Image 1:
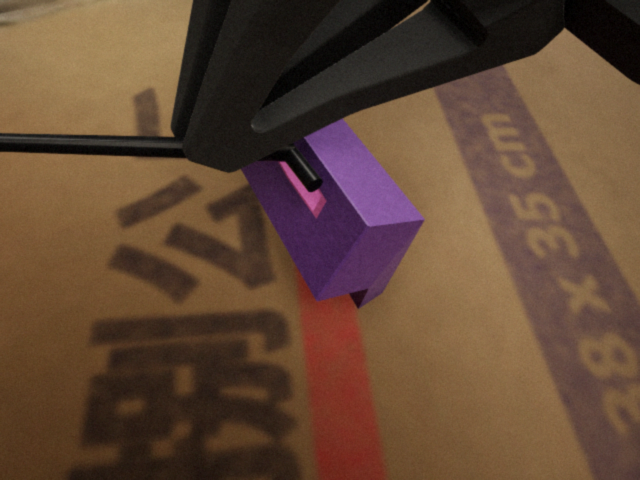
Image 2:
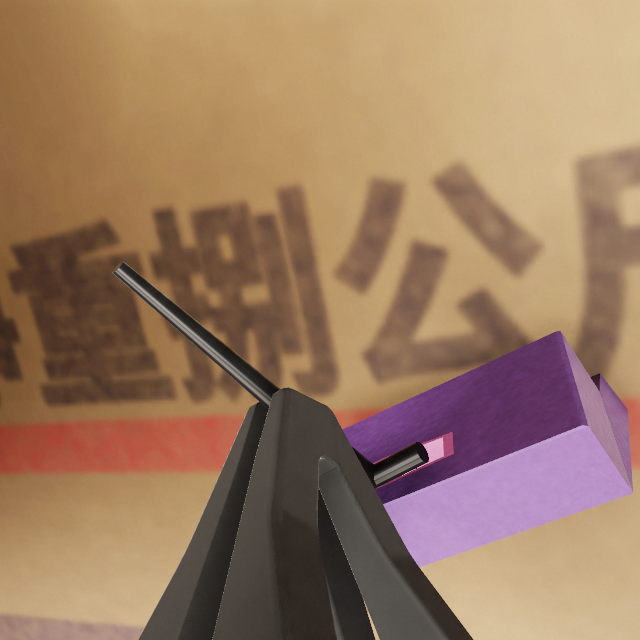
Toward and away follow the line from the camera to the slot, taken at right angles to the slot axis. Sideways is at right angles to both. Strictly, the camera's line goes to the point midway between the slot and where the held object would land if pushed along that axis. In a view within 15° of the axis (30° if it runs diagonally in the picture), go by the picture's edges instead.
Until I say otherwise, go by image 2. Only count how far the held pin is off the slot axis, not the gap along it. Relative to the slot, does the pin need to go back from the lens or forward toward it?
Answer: Back from the lens, 5.5 mm.
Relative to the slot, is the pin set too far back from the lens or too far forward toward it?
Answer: Too far forward toward the lens, 5.5 mm.
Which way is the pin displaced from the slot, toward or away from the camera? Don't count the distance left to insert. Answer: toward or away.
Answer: toward
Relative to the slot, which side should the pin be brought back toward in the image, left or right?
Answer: Right
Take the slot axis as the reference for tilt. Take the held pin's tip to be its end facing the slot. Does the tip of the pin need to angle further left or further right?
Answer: Further left
